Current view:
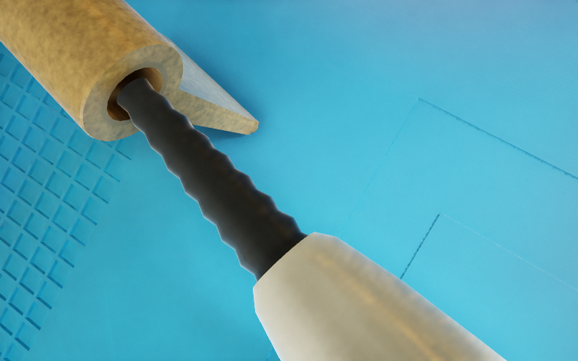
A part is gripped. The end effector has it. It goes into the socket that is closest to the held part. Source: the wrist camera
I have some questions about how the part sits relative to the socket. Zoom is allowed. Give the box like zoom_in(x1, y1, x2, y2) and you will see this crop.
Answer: zoom_in(50, 10, 290, 250)
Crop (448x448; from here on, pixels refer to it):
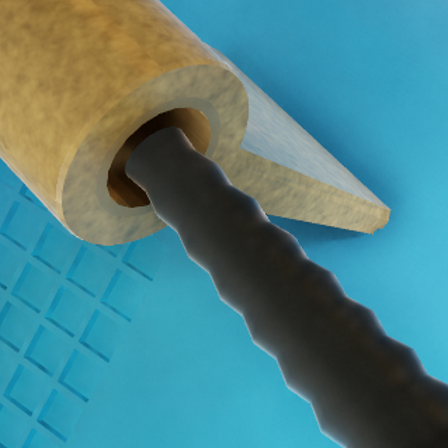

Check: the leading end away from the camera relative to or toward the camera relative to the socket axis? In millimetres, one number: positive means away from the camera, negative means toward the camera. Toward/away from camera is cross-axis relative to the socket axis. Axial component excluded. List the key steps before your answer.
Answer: Leading end at (154,153), socket at (160,158)
Gap along the axis ≈ 1.1 mm
Pushed straight in, it lands at (147,145)
Its miss has a component of 18.5 px toward the camera
Scale that way ≈ 6.32 px/mm
Offset = 18.5 / 6.32 = 2.9 mm
=> -2.9

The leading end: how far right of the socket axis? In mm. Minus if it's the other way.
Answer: 0.0

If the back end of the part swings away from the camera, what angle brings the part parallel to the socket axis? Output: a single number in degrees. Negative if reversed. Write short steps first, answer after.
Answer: If it were straight, the part would be seen about 56° from end-on
It's seen about 63° from end-on
Its back end leans 63 - 56 = 7° away from the camera, so its leading end points toward the camera
=> -7

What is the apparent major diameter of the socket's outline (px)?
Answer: 125 px

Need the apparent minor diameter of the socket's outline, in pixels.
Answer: 71 px

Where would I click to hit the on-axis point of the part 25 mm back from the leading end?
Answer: (336,355)

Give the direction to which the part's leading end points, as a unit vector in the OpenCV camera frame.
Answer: [-0.67, -0.72, 0.19]

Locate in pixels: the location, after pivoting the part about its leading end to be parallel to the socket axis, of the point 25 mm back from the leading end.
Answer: (339,338)

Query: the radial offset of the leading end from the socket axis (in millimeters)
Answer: 2.9 mm
